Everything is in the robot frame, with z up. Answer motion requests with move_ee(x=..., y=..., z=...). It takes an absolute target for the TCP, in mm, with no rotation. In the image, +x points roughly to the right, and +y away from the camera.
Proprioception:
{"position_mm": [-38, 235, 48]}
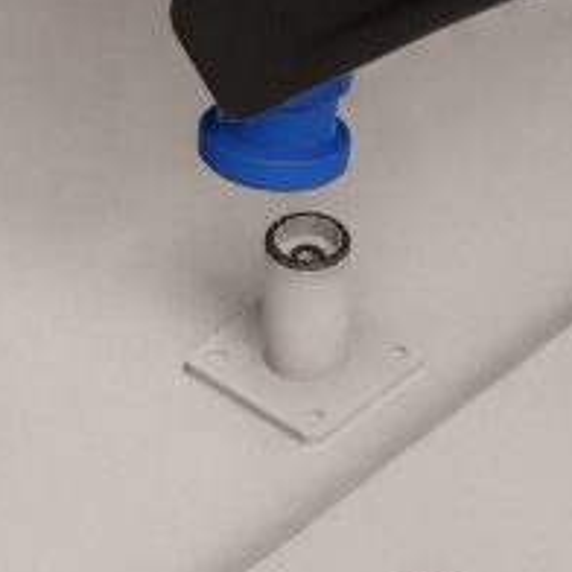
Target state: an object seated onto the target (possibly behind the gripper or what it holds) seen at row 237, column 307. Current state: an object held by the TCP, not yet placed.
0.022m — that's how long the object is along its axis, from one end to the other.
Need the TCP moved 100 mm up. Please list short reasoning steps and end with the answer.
Now at [-38, 235, 48]
Move by [0, 0, 100]
x: -38 + 0 = -38
y: 235 + 0 = 235
z: 48 + 100 = 148
Answer: move_ee(x=-38, y=235, z=148)
